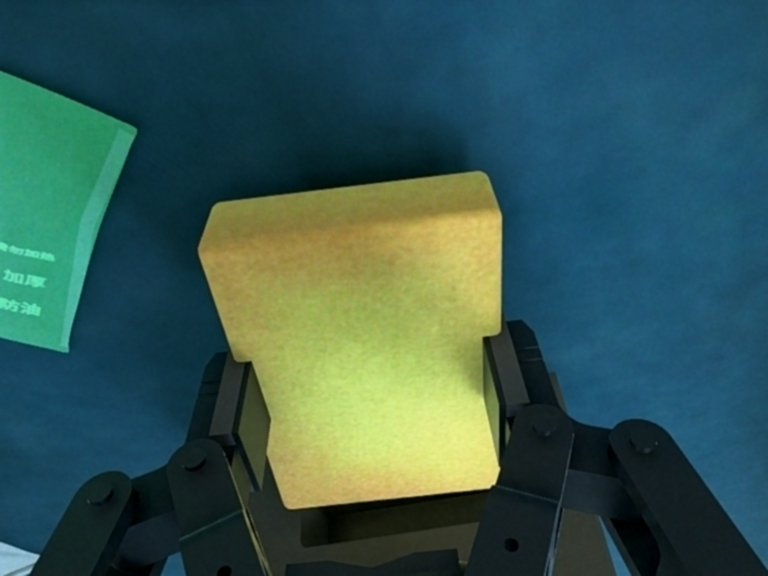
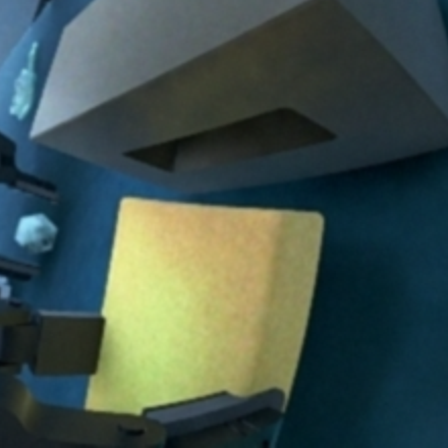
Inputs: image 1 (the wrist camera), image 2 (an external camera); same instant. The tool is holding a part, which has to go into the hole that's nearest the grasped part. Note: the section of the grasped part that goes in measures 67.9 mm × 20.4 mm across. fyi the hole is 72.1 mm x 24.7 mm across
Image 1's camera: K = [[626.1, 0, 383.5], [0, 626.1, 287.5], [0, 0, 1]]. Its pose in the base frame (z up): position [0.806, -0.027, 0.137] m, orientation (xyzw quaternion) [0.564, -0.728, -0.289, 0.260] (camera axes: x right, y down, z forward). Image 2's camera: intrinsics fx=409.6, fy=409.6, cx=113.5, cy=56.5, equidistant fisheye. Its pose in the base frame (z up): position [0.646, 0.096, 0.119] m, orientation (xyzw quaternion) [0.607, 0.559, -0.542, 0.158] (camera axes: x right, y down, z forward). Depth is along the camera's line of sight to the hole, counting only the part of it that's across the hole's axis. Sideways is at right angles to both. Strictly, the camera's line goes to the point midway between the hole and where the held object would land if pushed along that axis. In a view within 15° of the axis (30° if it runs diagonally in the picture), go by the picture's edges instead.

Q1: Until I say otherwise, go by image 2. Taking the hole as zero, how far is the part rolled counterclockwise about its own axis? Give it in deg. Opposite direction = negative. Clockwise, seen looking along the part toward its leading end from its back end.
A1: 0
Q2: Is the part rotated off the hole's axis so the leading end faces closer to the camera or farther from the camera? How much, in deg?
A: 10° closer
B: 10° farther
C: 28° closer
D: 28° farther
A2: A
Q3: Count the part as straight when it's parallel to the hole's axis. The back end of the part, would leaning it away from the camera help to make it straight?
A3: No
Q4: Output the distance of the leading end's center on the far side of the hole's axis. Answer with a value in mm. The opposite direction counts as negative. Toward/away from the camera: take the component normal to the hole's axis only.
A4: 0
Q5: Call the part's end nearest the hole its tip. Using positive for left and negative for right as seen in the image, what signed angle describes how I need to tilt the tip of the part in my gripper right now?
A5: -2°
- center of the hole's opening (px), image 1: (402, 497)
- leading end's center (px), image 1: (390, 473)
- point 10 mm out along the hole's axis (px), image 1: (396, 484)
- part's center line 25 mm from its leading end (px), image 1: (380, 423)
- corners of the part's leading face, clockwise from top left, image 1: (290, 458), (489, 437), (500, 489), (285, 512)
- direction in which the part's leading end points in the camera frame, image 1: [0.12, 0.78, 0.61]
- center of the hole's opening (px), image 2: (215, 149)
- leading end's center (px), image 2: (208, 205)
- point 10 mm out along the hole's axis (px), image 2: (211, 181)
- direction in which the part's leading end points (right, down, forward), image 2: [0.15, -0.93, 0.34]
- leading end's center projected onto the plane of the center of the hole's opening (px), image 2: (216, 149)
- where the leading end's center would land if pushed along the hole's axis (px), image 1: (401, 497)
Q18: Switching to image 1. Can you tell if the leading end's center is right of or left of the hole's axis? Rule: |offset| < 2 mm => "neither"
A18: neither
